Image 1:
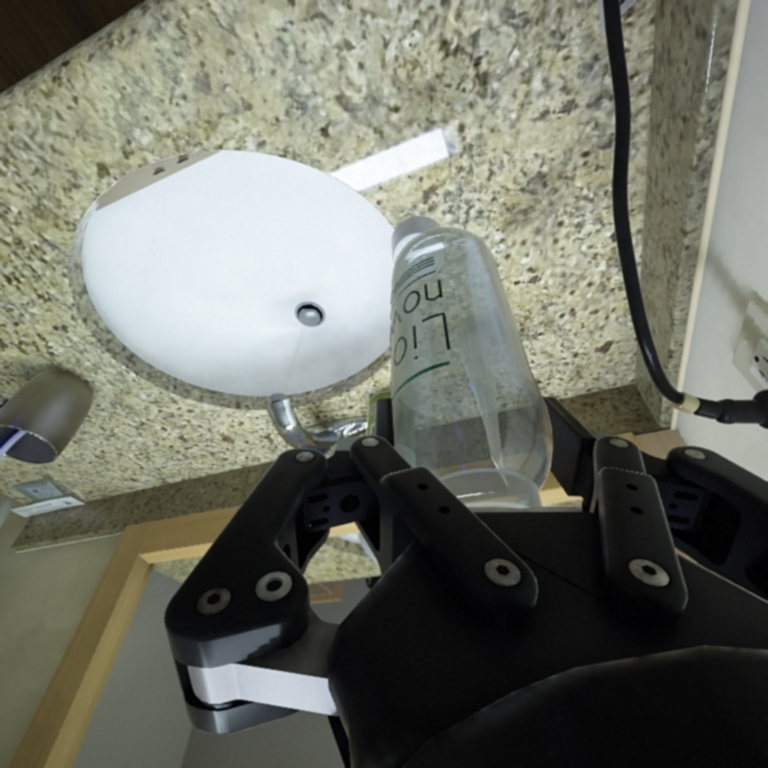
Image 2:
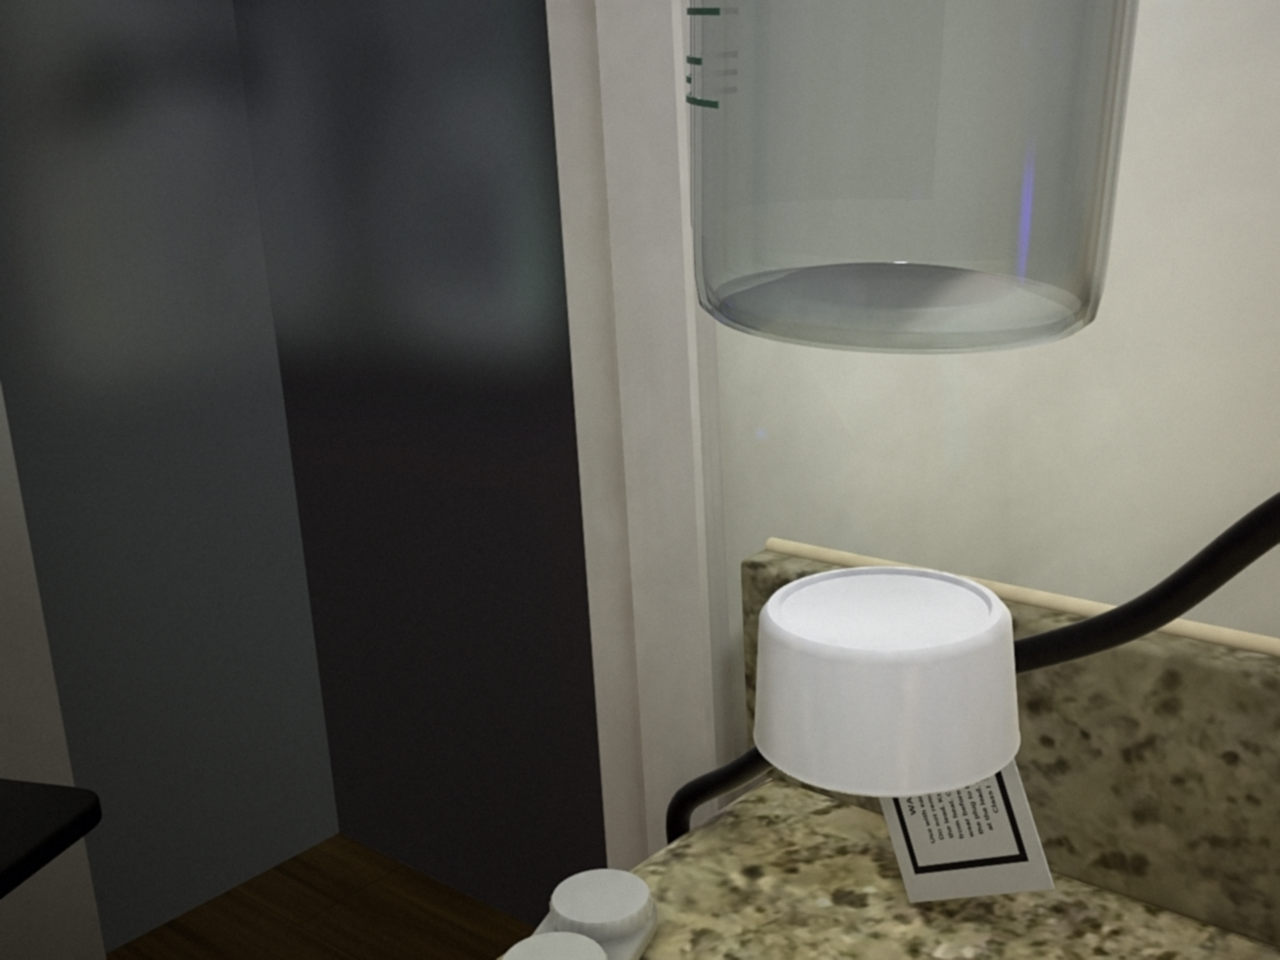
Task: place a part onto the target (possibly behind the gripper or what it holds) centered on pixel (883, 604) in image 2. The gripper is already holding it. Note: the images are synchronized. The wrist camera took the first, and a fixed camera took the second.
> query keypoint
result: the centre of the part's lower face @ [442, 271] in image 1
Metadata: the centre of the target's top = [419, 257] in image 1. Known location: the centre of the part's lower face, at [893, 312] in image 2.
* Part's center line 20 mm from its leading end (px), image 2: [901, 166]
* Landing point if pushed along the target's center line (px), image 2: [895, 565]
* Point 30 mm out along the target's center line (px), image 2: [881, 389]
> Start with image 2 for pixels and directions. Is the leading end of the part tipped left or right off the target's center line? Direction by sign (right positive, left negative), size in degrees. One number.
-4
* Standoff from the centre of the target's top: 38 mm
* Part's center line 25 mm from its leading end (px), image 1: [446, 300]
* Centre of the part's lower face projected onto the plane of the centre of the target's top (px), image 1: [438, 240]
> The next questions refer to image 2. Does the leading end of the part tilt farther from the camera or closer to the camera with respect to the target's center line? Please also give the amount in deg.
2 degrees farther
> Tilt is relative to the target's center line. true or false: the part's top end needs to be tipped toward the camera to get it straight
false
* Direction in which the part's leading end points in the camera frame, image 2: [0.00, 0.95, 0.32]
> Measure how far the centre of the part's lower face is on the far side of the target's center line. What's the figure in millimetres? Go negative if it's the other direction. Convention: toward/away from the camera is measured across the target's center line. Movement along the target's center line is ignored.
16
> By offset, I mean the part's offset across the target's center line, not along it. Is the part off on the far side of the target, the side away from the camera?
Yes
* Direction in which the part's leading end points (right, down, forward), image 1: [0.00, -0.76, 0.65]
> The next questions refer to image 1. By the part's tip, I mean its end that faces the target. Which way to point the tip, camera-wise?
Away from the camera.
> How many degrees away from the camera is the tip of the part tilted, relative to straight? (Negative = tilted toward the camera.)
-4°
